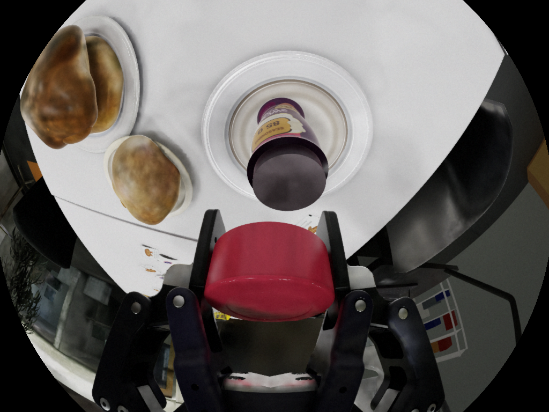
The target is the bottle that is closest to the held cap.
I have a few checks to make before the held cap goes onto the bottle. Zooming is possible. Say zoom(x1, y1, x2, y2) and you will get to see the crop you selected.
zoom(120, 100, 380, 360)
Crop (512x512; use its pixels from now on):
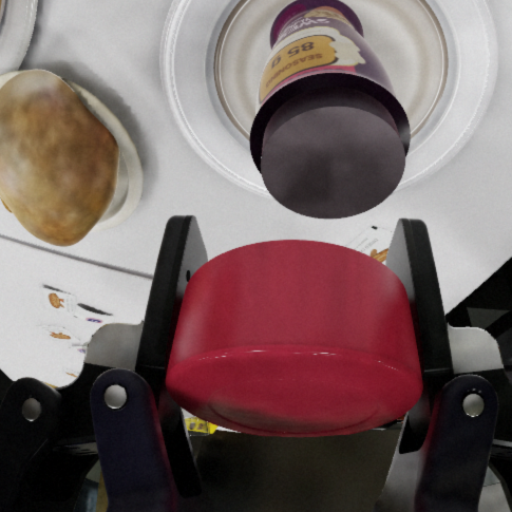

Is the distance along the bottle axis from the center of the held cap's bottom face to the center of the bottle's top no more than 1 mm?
No

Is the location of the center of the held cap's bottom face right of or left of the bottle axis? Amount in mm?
Left, 11 mm

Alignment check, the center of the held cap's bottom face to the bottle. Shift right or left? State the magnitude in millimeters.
Right, 11 mm

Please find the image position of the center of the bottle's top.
[333, 169]

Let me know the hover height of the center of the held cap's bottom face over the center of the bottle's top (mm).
44 mm

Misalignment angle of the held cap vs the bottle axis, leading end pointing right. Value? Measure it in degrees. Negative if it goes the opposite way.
+1

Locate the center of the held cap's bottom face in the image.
[295, 316]

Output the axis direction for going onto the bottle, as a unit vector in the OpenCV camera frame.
[-0.02, -0.72, 0.69]

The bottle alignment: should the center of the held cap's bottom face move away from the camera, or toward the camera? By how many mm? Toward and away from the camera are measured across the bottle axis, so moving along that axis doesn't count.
Toward, 5 mm

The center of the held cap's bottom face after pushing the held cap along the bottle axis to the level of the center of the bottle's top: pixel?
[295, 183]

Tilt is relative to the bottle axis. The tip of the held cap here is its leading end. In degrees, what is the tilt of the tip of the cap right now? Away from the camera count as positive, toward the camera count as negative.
+5°

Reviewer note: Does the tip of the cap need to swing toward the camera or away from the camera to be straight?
The tip needs to swing 5° toward the camera.

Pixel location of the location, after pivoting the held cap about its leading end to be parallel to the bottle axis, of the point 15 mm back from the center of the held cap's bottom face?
[296, 380]

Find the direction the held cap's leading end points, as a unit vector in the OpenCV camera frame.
[0.01, -0.65, 0.76]

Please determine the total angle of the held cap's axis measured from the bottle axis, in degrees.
6°
